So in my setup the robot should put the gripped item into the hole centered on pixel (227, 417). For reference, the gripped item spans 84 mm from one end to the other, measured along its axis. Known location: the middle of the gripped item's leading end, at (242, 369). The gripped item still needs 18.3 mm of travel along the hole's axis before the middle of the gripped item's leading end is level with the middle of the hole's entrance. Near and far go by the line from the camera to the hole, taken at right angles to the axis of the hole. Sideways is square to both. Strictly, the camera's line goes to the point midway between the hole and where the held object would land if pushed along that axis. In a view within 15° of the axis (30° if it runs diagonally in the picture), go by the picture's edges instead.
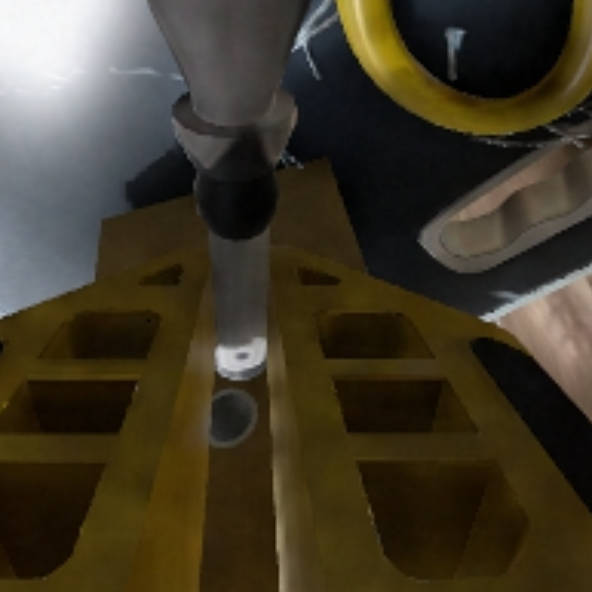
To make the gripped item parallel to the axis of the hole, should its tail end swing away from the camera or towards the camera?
Away

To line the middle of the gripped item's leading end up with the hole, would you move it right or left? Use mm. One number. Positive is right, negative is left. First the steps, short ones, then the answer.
Leading end at (242, 369), hole at (227, 417)
Gap along the axis ≈ 18.3 mm
Pushed straight in, it lands at (267, 419)
Its miss has a component of 33.9 px right
Scale that way ≈ 5.44 px/mm
Offset = 33.9 / 5.44 = 6.2 mm
Final answer: -6.2

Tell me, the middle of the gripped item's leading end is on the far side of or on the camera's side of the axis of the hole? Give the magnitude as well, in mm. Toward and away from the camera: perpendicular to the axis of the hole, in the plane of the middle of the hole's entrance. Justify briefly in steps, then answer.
Leading end at (242, 369), hole at (227, 417)
Gap along the axis ≈ 18.3 mm
Pushed straight in, it lands at (267, 419)
Its miss has a component of 25.2 px towards the camera
Scale that way ≈ 5.01 px/mm
Offset = 25.2 / 5.01 = 5.0 mm
Final answer: Camera's side, 5.0 mm

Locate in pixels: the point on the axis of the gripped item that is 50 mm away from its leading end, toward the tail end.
(238, 150)

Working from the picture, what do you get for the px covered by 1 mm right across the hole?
5.4

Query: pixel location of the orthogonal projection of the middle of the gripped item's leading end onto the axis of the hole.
(199, 367)
